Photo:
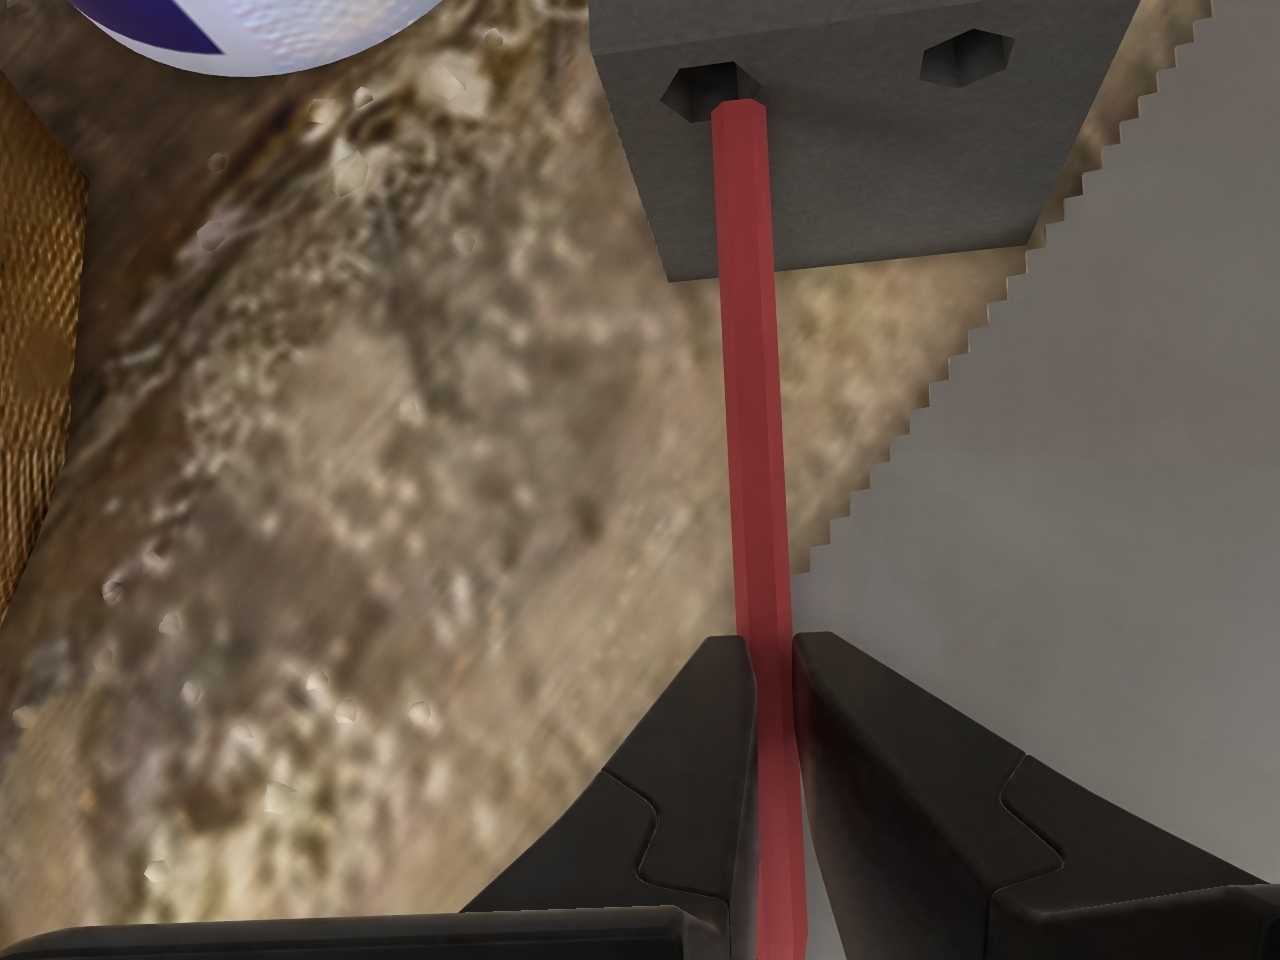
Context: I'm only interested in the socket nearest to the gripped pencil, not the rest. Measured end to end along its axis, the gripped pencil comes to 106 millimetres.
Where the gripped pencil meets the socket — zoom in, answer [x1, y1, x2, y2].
[500, 0, 940, 440]
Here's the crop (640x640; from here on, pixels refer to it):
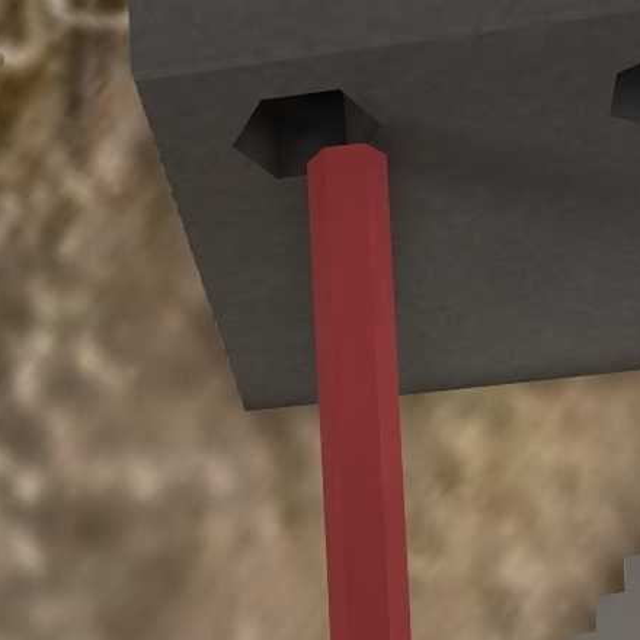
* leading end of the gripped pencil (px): (346, 158)
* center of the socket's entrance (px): (306, 136)
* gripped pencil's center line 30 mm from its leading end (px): (366, 553)
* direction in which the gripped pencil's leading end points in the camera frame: [-0.05, -1.00, 0.04]
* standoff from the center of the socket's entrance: 2.2 mm
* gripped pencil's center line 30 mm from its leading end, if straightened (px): (374, 536)
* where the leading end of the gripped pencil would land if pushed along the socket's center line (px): (344, 133)
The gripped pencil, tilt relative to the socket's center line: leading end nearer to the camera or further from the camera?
nearer
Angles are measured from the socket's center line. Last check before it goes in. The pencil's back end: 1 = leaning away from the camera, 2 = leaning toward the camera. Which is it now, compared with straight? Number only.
1
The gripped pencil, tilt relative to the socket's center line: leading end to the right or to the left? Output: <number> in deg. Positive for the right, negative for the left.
1.2
